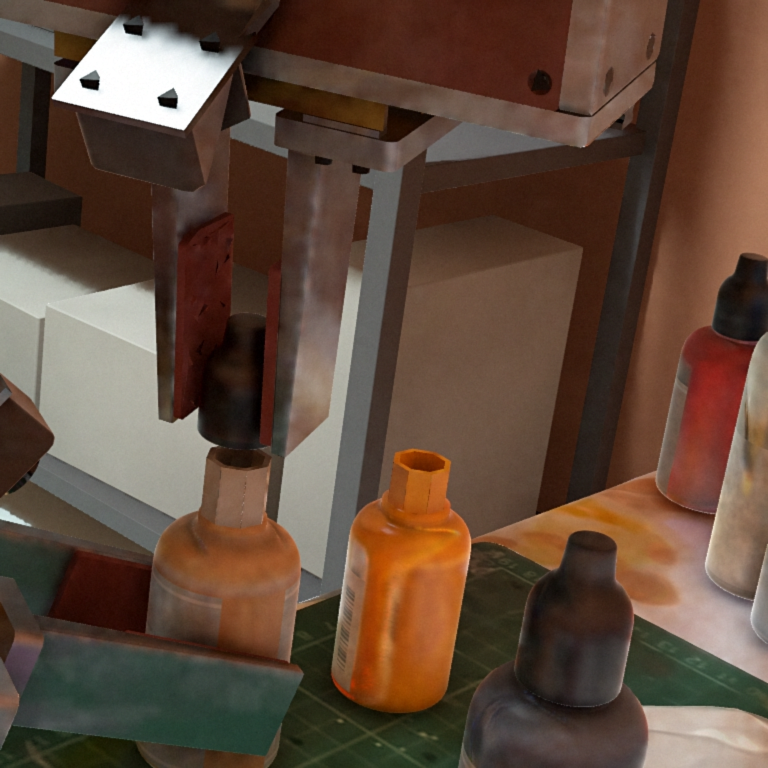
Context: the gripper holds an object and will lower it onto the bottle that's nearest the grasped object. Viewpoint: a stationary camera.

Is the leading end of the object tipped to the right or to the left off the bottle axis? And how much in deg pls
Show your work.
Leading end at x=240, y=431
20 mm back along its center line: x=246, y=350
If it were straight, that would be at x=249, y=348
The difference has a component of 2.0 px to the left
At about 4.55 px/mm, that's 2.0 / 4.55 = 0.4 mm
Its rear end leans asin(0.4 / 20) = 1° that way, so its leading end points to the right
So: 1 degree right
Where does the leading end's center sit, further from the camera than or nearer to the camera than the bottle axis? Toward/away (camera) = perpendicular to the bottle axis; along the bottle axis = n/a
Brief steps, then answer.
Leading end at x=240, y=431, bottle at x=239, y=456
Gap along the axis ≈ 4.9 mm
Pushed straight on, it lands at x=237, y=451
Its miss has a component of 5.7 px further from the camera
Scale that way ≈ 1.82 px/mm
Offset = 5.7 / 1.82 = 3.1 mm
So: Further
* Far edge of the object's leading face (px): x=242, y=412
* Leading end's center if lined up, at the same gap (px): x=241, y=436
